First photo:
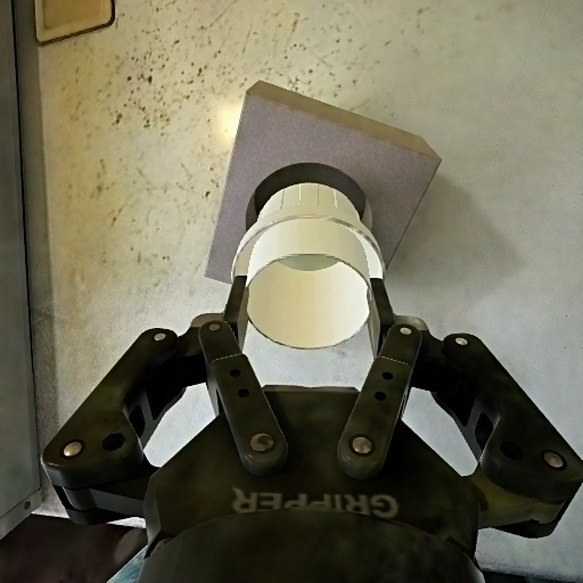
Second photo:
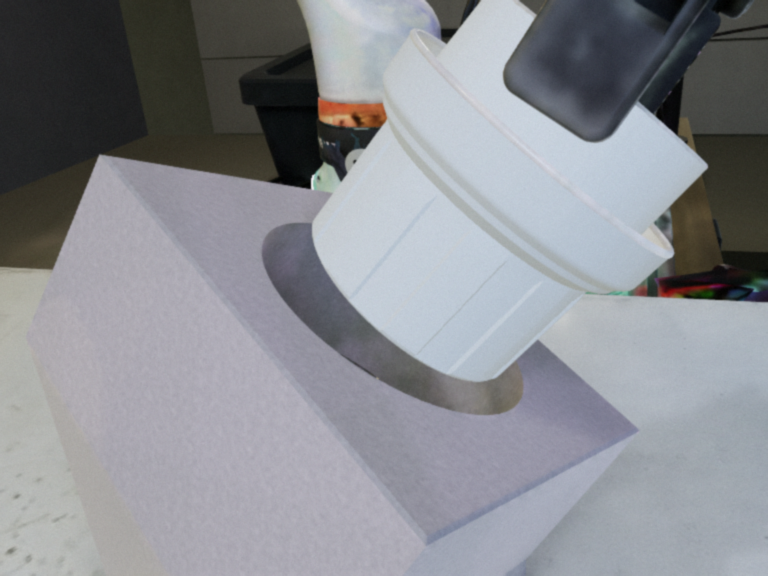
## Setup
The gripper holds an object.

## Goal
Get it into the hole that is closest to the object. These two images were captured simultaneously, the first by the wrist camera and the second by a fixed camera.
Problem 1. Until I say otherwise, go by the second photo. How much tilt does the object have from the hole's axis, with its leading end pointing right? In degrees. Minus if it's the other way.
-8
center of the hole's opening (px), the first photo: (308, 226)
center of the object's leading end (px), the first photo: (308, 229)
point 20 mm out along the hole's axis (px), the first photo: (307, 241)
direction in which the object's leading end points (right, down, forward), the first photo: [0.04, -0.64, 0.76]
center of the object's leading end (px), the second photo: (408, 293)
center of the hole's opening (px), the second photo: (397, 308)
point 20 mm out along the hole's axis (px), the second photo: (440, 242)
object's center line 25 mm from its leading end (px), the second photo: (475, 216)
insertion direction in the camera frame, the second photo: [-0.50, 0.79, 0.37]
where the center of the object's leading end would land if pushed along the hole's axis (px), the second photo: (398, 308)
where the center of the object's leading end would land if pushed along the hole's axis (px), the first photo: (308, 226)
